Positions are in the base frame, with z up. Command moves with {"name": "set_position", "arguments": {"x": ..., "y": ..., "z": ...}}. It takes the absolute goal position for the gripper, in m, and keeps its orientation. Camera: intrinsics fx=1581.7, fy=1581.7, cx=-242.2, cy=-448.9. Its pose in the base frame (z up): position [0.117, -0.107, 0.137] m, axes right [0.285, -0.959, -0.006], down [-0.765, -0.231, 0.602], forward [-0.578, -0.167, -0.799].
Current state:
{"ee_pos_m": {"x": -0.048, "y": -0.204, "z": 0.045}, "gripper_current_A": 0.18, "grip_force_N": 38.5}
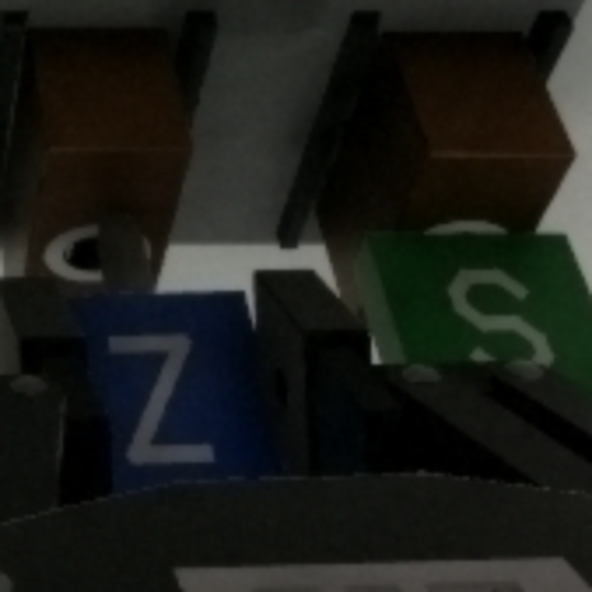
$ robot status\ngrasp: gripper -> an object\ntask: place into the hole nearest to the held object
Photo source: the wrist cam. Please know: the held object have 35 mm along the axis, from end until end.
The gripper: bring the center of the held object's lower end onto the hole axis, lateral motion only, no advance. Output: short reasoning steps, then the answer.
Now at {"x": -0.048, "y": -0.204, "z": 0.045}
Move by {"x": -0.010, "y": -0.002, "z": 0.000}
x: -0.048 - 0.010 = -0.058
y: -0.204 - 0.002 = -0.206
z: 0.045 + 0.000 = 0.045
Answer: {"name": "set_position", "arguments": {"x": -0.058, "y": -0.206, "z": 0.045}}
